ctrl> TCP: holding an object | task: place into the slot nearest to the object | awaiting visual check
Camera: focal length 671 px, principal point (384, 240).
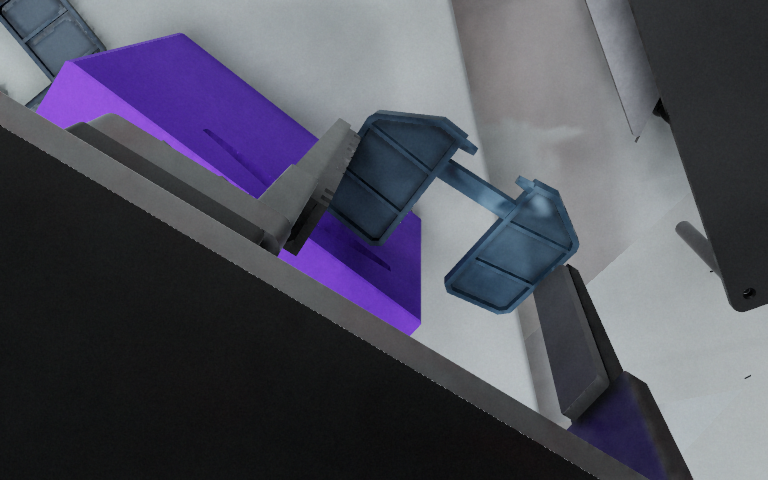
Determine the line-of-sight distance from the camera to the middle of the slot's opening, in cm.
18.9 cm

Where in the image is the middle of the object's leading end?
(411, 262)

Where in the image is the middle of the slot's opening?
(299, 204)

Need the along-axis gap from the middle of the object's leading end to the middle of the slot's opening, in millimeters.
7.2 mm

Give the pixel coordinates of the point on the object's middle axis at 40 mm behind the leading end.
(494, 165)

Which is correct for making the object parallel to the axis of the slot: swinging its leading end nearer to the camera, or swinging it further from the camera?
nearer

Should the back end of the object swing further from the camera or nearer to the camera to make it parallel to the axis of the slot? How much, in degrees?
further, 19°

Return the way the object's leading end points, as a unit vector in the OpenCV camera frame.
[-0.48, 0.62, 0.62]

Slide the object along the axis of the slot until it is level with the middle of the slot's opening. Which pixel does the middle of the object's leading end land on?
(395, 280)

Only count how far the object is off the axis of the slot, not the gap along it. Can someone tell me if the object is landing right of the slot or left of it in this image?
It's landing right of it.

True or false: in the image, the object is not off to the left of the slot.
True

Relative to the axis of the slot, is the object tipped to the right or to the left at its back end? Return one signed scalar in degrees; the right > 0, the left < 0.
-3
